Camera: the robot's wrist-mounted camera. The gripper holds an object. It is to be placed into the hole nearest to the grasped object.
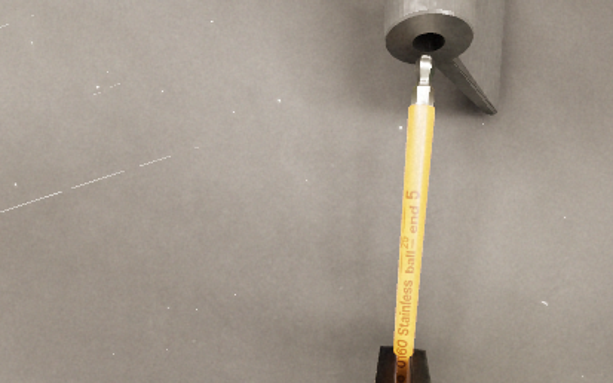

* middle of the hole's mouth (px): [428, 42]
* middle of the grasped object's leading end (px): [425, 57]
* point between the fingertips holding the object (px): [401, 368]
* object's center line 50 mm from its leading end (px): [412, 239]
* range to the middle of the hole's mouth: 10.4 cm
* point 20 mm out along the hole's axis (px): [427, 126]
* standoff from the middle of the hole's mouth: 2.5 mm
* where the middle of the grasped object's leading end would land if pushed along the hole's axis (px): [425, 47]

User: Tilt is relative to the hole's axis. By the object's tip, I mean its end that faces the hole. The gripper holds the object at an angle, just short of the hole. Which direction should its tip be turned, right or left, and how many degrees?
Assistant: Left, 5 degrees

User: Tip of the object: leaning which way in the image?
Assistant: Right

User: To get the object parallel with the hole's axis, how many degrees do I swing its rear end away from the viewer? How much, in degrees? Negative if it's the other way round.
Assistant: -7

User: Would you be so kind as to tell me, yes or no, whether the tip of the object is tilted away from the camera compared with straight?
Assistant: No

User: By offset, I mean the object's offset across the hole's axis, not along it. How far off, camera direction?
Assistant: 2.0 mm too far from the camera.

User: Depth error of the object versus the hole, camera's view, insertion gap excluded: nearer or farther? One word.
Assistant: farther
